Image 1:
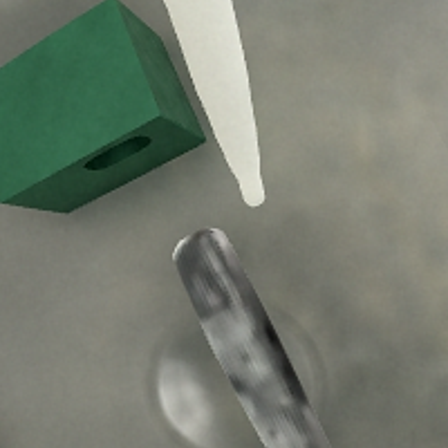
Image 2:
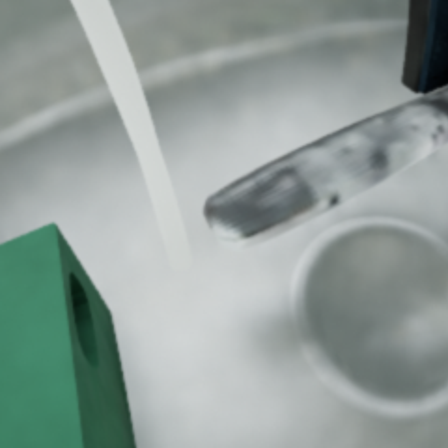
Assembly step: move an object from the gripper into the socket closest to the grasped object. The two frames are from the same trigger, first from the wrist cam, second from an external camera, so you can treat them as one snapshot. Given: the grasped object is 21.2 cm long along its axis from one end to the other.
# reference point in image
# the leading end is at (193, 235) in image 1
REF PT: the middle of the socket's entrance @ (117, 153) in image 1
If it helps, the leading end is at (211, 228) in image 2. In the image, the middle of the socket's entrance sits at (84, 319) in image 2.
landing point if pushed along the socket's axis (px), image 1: (152, 135)

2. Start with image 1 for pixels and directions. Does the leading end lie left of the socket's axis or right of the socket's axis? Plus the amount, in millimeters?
right, 11 mm

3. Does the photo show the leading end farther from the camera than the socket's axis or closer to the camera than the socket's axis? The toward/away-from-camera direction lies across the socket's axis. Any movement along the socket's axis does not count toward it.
closer

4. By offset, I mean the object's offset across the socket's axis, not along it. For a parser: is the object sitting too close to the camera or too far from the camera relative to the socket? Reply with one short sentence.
It is too close to the camera.
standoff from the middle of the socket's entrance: 31 mm

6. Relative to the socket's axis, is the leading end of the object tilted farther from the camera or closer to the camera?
farther

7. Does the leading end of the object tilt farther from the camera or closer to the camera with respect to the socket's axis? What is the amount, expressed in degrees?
farther, 7°
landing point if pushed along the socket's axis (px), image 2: (77, 275)

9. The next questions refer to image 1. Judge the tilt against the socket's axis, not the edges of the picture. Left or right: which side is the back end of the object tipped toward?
Right
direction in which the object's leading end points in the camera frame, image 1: [-0.42, -0.77, 0.48]
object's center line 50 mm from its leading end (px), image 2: (390, 140)
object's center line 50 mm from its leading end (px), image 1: (277, 407)
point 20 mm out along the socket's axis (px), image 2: (179, 287)
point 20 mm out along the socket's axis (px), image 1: (141, 217)

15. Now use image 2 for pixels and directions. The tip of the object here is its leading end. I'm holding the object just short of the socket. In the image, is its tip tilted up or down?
Down
